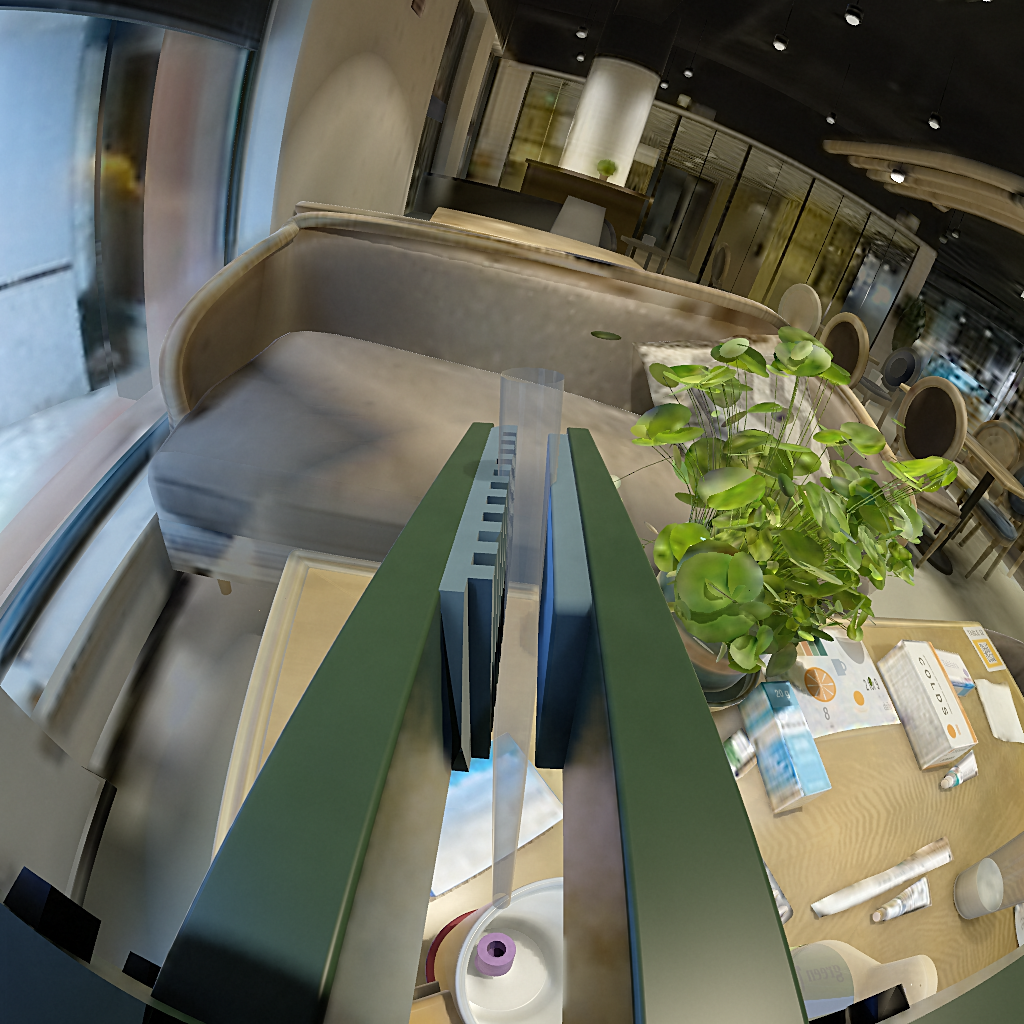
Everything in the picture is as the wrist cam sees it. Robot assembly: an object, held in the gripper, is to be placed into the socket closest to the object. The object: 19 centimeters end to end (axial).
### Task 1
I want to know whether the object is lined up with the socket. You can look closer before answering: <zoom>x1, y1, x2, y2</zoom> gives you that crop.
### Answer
<zoom>450, 860, 570, 980</zoom>
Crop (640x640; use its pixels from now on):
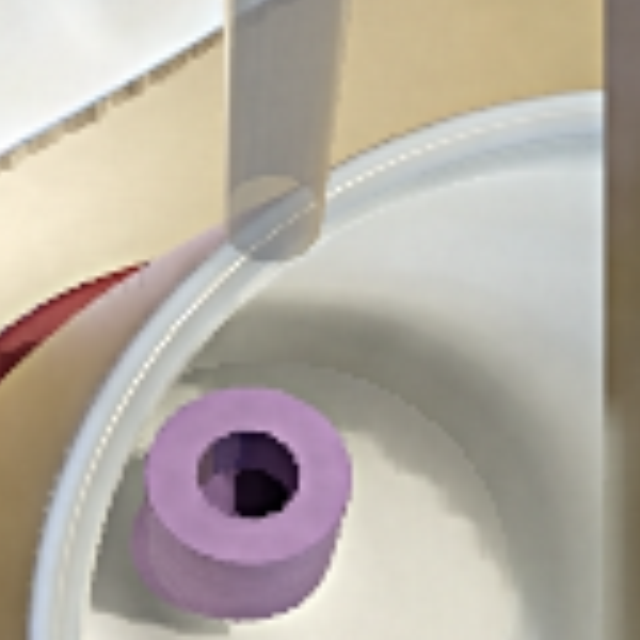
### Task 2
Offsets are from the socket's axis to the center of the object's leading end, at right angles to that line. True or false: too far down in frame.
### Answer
False
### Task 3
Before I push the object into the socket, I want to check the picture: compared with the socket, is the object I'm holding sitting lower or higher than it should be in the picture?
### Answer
higher
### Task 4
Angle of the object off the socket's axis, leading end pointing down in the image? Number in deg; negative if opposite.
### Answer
-3
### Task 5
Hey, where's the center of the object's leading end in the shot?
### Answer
(272, 219)
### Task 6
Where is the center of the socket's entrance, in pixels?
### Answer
(248, 474)
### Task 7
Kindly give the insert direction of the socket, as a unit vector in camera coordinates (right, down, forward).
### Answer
[-0.04, 0.89, 0.46]
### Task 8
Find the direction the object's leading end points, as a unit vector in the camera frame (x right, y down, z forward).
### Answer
[-0.03, 0.86, 0.51]
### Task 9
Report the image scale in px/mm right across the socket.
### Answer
10.7
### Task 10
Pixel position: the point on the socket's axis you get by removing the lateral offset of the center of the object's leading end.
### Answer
(270, 264)
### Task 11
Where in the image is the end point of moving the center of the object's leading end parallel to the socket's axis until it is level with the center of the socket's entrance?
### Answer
(250, 440)
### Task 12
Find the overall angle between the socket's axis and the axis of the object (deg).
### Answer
3
